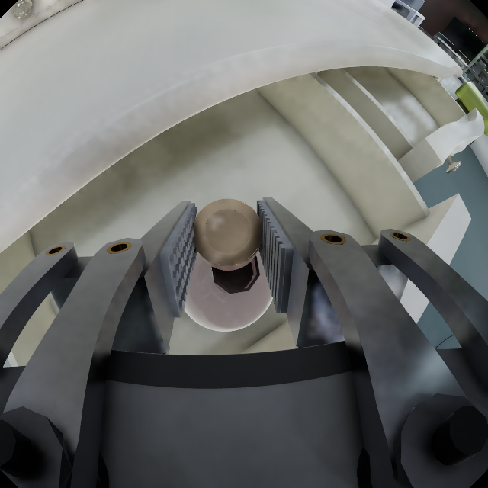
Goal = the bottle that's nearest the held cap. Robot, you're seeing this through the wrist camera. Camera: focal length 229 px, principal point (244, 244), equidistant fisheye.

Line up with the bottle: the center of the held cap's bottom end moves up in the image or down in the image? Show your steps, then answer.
Bottom at (228, 239), bottle at (235, 269)
Gap along the axis ≈ 4.4 mm
Pushed straight on, it lands at (227, 241)
Its miss has a component of 27.0 px up in the image
Scale that way ≈ 2.05 px/mm
Offset = 27.0 / 2.05 = 13.2 mm
So: Down
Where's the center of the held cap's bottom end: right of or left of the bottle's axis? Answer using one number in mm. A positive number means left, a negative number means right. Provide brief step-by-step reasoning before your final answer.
Bottom at (228, 239), bottle at (235, 269)
Gap along the axis ≈ 4.4 mm
Pushed straight on, it lands at (227, 241)
Its miss has a component of 8.3 px left
Scale that way ≈ 2.08 px/mm
Offset = 8.3 / 2.08 = 4.0 mm
So: 4.0
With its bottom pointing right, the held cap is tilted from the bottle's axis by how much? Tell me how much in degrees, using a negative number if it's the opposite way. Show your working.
Bottom at (228, 239)
10 mm back along its center line: (227, 233)
If it were straight, that would be at (229, 233)
The difference has a component of 2.1 px left
At about 2.36 px/mm, that's 2.1 / 2.36 = 0.9 mm
Its tail end leans asin(0.9 / 10) = 5° that way, so its bottom points right
So: 5
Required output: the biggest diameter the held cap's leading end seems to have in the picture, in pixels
62 px
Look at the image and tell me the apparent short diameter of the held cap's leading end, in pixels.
60 px
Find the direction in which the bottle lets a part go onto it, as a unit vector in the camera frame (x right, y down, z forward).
[-0.13, 0.24, 0.96]
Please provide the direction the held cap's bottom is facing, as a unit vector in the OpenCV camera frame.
[-0.04, 0.23, 0.97]
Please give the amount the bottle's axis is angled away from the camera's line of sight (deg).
9 degrees
